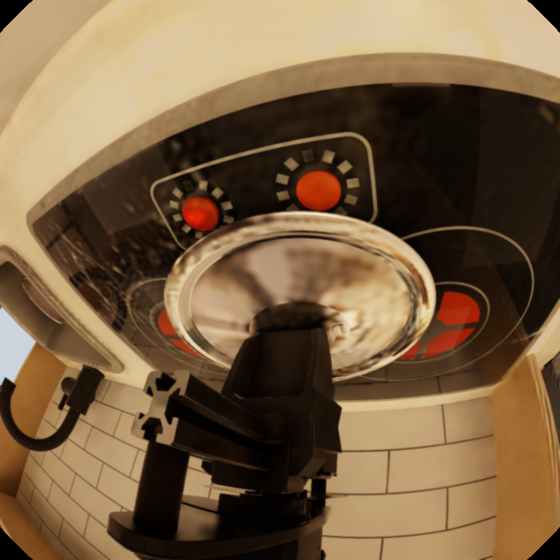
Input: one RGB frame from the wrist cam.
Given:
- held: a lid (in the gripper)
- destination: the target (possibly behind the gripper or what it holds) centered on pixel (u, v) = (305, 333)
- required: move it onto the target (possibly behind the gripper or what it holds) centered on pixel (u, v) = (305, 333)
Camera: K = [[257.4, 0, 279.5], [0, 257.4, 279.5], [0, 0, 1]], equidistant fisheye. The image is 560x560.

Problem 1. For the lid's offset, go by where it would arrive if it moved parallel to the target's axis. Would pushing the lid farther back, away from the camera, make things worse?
No
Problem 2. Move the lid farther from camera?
Yes
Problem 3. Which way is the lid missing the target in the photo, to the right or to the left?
It's missing it to the left.
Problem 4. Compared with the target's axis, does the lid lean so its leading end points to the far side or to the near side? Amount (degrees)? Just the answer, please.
Near side, 1°
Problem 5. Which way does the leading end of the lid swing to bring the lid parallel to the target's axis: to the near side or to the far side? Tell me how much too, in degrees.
Far side, 1°
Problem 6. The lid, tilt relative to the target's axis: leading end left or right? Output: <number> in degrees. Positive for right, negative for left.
-5
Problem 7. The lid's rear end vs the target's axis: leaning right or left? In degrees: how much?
Right, 5°
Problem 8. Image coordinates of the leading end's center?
(300, 326)
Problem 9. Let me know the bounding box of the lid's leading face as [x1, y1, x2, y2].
[185, 230, 415, 373]
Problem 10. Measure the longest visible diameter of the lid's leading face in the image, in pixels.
230 px
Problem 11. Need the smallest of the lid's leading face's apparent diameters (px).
143 px
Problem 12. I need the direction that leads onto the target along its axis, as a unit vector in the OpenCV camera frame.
[0.15, -0.70, 0.70]
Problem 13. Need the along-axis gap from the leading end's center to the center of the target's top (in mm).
9.4 mm
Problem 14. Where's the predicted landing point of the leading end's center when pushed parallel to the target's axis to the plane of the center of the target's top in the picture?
(302, 307)
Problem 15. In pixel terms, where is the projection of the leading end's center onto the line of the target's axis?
(303, 351)
